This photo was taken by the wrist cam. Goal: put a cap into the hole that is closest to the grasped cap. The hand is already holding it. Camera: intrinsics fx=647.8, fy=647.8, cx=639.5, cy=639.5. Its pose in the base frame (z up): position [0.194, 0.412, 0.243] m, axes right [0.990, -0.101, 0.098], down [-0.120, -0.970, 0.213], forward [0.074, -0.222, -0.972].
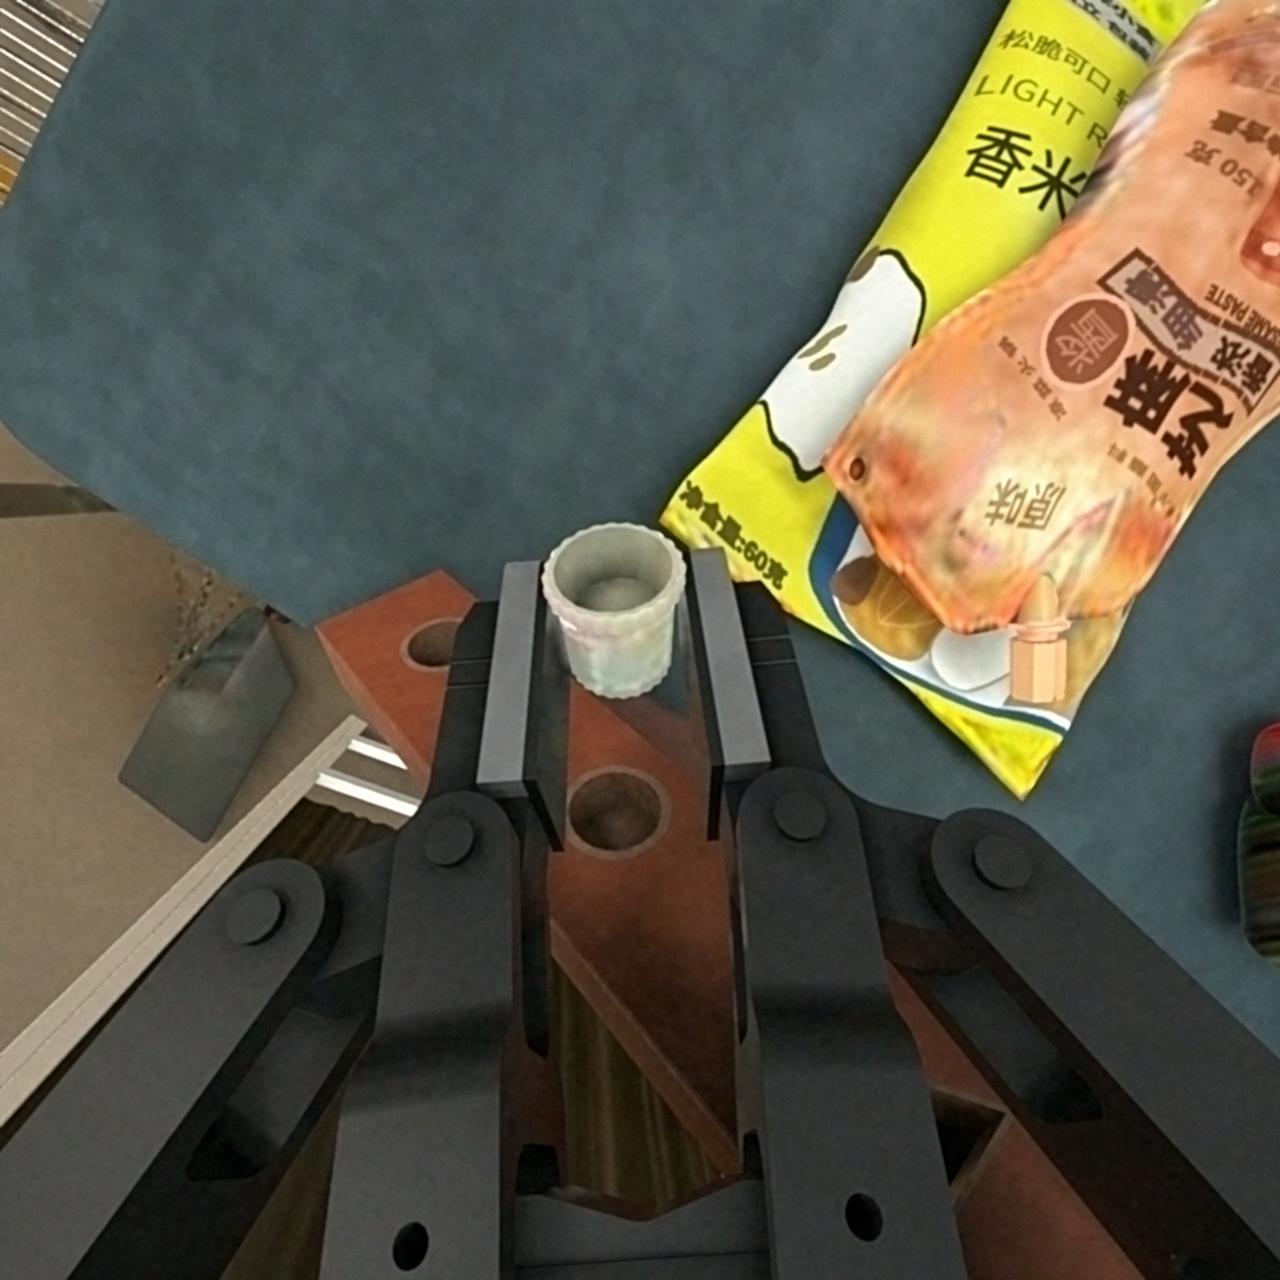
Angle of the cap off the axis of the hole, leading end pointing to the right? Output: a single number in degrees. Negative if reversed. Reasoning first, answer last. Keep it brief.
Leading end at (621, 662)
20 mm back along its center line: (609, 576)
If it were straight, that would be at (613, 560)
The difference has a component of 5.1 px to the left
At about 7.04 px/mm, that's 5.1 / 7.04 = 0.7 mm
Its rear end leans asin(0.7 / 20) = 2° that way, so its leading end points to the right
Answer: +2
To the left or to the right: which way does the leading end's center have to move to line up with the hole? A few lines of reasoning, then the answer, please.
Leading end at (621, 662), hole at (614, 809)
Gap along the axis ≈ 34.9 mm
Pushed straight in, it lands at (631, 791)
Its miss has a component of 18.0 px to the right
Scale that way ≈ 5.08 px/mm
Offset = 18.0 / 5.08 = 3.5 mm
Answer: Left
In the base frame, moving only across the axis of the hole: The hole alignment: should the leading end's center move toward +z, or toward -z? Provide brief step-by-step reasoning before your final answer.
Move to the right ≈ -3.5 mm, along [1.00, -0.02, 0.03]
Move away from the viewer ≈ -3.8 mm, along [0.04, 0.47, -0.88]
z: -3.5 × 0.03 + -3.8 × -0.88 = 3.2 mm
Answer: +z
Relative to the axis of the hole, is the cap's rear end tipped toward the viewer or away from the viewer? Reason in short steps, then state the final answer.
If it were straight, the cap would be seen about 47° from end-on
It's seen about 37° from end-on
Its rear end leans 47 - 37 = 10° toward the viewer, so its leading end points away from the viewer
Answer: Toward
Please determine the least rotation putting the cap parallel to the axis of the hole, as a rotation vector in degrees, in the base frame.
[-10, 1, -2]
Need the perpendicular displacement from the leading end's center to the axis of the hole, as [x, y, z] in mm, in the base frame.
[-3.7, -1.7, 3.2]
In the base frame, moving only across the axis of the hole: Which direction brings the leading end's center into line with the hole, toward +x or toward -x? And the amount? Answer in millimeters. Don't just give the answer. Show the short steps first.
Move to the right ≈ -3.5 mm, along [1.00, -0.02, 0.03]
Move away from the viewer ≈ -3.8 mm, along [0.04, 0.47, -0.88]
x: -3.5 × 1.0 + -3.8 × 0.04 = -3.7 mm
Answer: -x, 3.7 mm
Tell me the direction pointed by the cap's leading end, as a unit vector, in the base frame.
[0.04, -0.79, -0.61]
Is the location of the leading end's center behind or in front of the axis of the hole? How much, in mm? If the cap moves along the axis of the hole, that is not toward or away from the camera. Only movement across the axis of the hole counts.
Behind, 3.8 mm
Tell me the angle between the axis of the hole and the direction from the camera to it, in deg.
35°
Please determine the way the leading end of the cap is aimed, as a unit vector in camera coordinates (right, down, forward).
[0.06, 0.63, 0.77]
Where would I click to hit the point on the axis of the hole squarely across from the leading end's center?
(600, 680)
